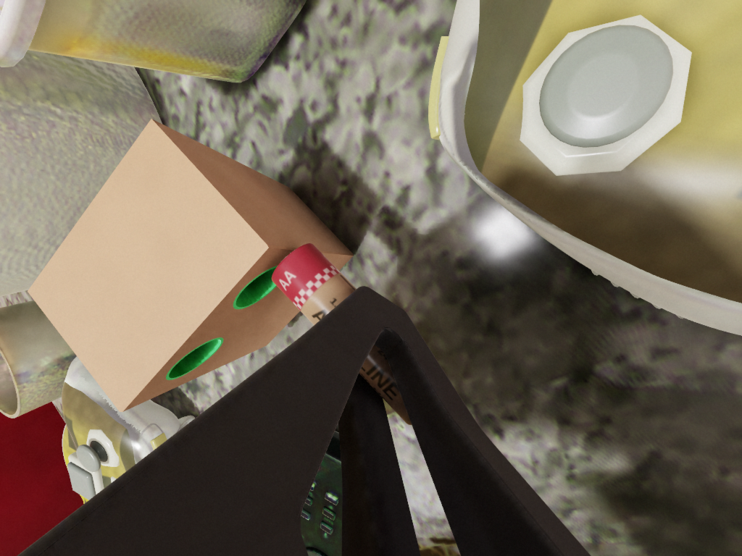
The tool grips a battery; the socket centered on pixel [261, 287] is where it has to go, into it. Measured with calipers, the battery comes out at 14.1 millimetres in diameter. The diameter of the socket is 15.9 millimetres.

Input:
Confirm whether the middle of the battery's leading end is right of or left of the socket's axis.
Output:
Right
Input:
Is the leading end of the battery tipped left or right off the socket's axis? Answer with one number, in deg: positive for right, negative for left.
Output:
-1
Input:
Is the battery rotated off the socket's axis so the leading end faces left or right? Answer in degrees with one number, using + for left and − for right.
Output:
1
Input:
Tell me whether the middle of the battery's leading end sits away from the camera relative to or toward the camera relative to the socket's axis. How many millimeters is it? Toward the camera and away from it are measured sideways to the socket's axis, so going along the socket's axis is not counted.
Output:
7 mm toward
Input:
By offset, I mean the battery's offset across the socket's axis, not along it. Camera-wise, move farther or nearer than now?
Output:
Farther
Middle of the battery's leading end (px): (289, 259)
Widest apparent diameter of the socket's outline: 60 px
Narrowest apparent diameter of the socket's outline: 19 px
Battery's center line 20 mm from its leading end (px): (342, 314)
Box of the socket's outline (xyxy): [235, 267, 284, 307]
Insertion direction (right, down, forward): [-0.69, -0.72, 0.12]
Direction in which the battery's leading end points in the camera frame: [-0.70, -0.71, 0.10]
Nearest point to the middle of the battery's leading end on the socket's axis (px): (264, 291)
